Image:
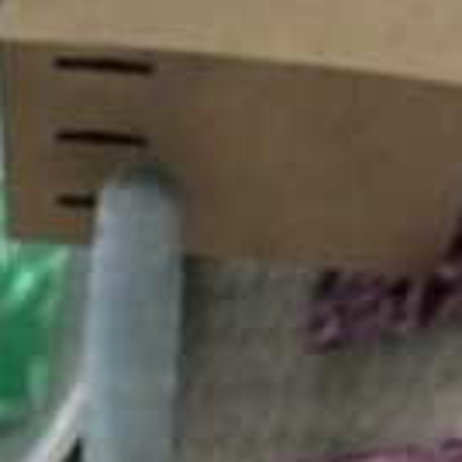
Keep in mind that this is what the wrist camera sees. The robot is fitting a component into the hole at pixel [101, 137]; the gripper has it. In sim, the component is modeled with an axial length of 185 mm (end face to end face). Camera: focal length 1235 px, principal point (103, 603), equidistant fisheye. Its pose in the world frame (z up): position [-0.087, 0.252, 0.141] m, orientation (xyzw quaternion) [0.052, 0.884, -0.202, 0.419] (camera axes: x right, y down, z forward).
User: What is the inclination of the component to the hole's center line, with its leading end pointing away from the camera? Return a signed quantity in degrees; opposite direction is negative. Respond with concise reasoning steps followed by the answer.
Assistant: If it were straight, the component would be seen about 46° from end-on
It's seen about 56° from end-on
Its rear end leans 56 - 46 = 10° away from the camera, so its leading end points towards the camera
Final answer: -10
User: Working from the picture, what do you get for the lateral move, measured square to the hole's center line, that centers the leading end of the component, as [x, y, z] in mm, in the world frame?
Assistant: [3.7, 0.0, 5.4]
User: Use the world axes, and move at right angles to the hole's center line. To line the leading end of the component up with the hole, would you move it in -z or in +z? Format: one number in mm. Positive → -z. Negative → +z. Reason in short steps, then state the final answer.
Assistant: Move right ≈ -6.6 mm, along [-0.60, 0.00, -0.80]
Move away from the camera ≈ -0.3 mm, along [0.80, 0.00, -0.60]
z: -6.6 × -0.8 + -0.3 × -0.6 = 5.5 mm
Final answer: -5.5
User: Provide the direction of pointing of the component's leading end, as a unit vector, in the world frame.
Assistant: [-0.13, -0.98, 0.13]
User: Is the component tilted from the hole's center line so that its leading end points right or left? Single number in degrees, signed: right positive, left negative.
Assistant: -1
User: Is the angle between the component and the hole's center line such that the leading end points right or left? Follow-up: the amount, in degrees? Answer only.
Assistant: 1° left
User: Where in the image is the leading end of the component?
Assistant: (143, 162)
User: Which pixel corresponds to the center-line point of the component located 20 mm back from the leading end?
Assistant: (136, 277)
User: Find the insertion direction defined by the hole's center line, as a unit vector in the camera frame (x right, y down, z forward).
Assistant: [0.08, -0.91, 0.40]
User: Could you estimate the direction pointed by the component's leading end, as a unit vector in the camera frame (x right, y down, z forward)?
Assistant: [0.06, -0.97, 0.23]
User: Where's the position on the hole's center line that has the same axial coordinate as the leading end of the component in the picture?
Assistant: (99, 156)
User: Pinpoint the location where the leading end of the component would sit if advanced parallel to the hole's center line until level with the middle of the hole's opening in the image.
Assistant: (144, 143)
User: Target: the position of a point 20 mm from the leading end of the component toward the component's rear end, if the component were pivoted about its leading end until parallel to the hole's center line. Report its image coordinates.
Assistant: (134, 262)
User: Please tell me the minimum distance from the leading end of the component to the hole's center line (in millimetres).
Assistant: 6.6
